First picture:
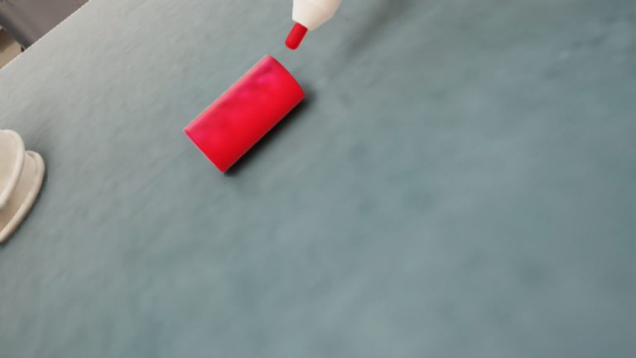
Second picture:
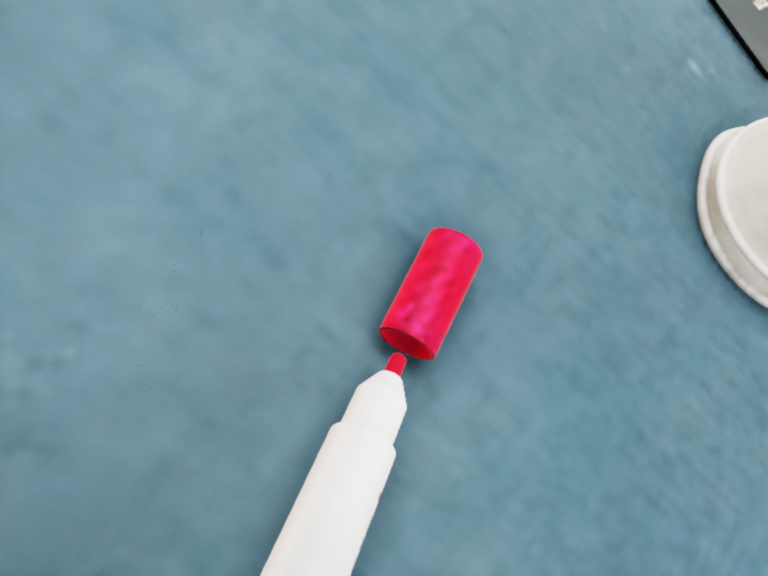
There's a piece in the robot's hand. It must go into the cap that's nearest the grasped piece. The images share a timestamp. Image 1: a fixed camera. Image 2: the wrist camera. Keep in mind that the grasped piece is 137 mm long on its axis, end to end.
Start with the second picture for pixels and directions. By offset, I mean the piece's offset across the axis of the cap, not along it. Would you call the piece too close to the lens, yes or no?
Yes
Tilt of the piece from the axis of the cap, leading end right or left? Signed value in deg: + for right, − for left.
-3
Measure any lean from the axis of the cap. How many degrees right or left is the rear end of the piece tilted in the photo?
3° right.
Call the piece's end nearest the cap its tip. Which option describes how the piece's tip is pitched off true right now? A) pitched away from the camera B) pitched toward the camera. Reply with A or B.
A
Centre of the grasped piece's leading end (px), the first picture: (288, 48)
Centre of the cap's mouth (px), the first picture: (285, 75)
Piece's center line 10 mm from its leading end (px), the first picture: (307, 15)
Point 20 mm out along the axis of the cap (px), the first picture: (338, 27)
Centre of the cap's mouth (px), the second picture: (406, 344)
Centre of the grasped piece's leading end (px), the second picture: (400, 355)
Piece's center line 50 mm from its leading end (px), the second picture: (309, 568)
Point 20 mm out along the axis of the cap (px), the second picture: (369, 417)
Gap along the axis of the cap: 5.0 mm
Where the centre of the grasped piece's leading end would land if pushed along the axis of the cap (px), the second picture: (409, 337)
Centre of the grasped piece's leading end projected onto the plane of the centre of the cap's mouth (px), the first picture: (275, 60)
